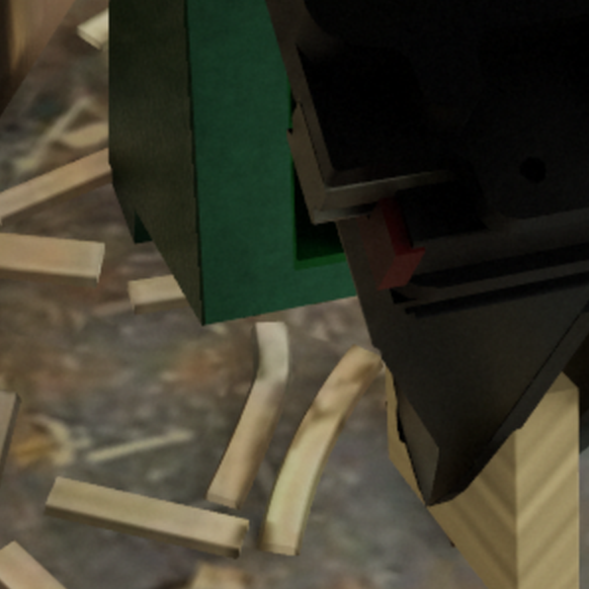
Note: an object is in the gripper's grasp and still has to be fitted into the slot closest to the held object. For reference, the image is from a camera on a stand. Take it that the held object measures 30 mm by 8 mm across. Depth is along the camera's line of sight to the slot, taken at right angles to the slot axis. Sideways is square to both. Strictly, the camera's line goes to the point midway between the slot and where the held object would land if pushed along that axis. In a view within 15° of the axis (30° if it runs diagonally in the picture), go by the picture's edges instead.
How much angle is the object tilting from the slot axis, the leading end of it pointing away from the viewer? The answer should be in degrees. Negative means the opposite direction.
4
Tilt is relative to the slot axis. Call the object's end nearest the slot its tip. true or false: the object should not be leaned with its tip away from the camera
true
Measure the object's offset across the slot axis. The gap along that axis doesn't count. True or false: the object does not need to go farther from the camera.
True
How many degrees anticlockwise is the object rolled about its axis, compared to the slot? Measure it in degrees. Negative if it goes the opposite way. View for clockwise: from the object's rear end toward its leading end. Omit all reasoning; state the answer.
0
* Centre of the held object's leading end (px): (412, 352)
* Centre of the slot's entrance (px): (323, 156)
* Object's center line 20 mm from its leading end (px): (469, 418)
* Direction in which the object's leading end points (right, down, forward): [-0.38, -0.36, 0.86]
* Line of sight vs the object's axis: 33 degrees
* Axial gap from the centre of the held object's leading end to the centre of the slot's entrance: 22.9 mm
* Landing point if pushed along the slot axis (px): (355, 271)
